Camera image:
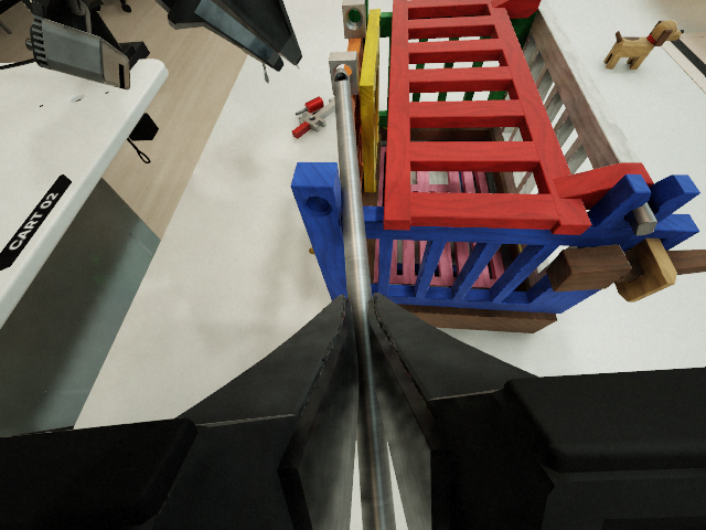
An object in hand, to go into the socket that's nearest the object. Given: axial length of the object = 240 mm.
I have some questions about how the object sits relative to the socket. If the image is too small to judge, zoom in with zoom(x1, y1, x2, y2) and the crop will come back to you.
zoom(260, 20, 380, 140)
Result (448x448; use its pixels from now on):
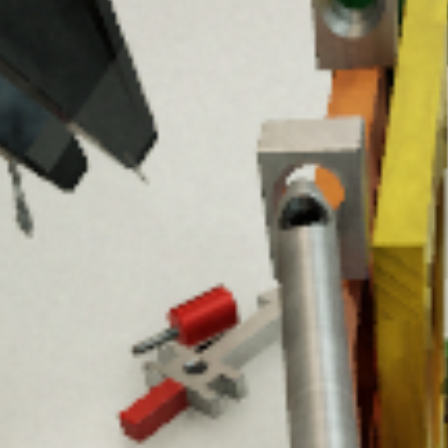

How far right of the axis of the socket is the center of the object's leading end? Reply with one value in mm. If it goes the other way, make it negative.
-1.7

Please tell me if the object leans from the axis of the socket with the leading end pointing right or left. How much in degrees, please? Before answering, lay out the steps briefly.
Leading end at (302, 194)
30 mm back along its center line: (315, 344)
If it were straight, that would be at (274, 327)
The difference has a component of 43.2 px right
At about 8.41 px/mm, that's 43.2 / 8.41 = 5.1 mm
Its tail end leans asin(5.1 / 30) = 10° that way, so its leading end points left
Answer: Left, 10°

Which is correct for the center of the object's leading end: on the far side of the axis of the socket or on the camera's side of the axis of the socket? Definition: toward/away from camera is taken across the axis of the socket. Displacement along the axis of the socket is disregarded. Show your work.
Leading end at (302, 194), socket at (313, 205)
Gap along the axis ≈ 4.0 mm
Pushed straight in, it lands at (305, 178)
Its miss has a component of 23.3 px towards the camera
Scale that way ≈ 7.74 px/mm
Offset = 23.3 / 7.74 = 3.0 mm
Answer: Camera's side

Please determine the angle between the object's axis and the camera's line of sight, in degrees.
31°
